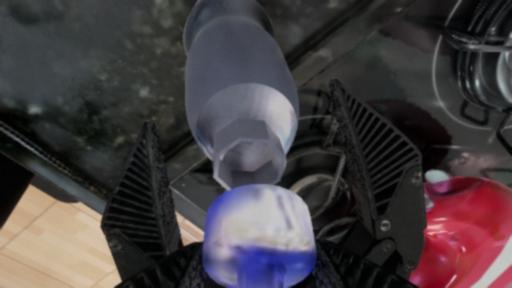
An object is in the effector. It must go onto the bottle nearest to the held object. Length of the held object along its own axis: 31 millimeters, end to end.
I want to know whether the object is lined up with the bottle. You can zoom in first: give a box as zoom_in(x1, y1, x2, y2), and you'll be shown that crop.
zoom_in(130, 18, 400, 288)
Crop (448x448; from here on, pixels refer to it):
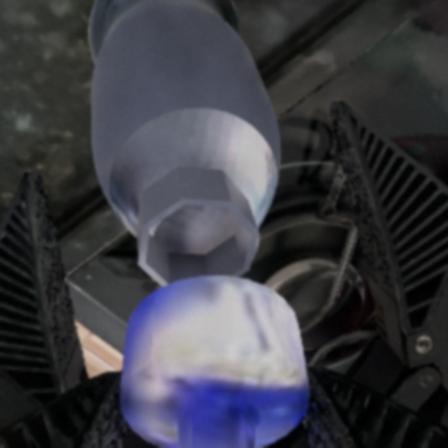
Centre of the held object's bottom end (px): [212, 333]
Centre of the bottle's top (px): [198, 248]
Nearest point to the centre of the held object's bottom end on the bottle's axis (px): [210, 316]
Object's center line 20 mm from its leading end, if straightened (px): [229, 431]
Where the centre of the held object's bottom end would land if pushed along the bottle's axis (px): [200, 264]
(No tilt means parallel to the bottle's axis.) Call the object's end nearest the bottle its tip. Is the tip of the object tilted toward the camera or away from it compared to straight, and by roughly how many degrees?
Toward the camera, 5°
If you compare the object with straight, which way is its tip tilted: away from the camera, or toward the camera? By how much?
Toward the camera, 5 degrees
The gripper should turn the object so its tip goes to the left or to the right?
So the tip goes to the left.
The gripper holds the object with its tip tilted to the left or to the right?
The tip is tilted to the right.
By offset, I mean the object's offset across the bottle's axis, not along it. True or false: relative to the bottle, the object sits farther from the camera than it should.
True
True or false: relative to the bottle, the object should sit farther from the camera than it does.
False
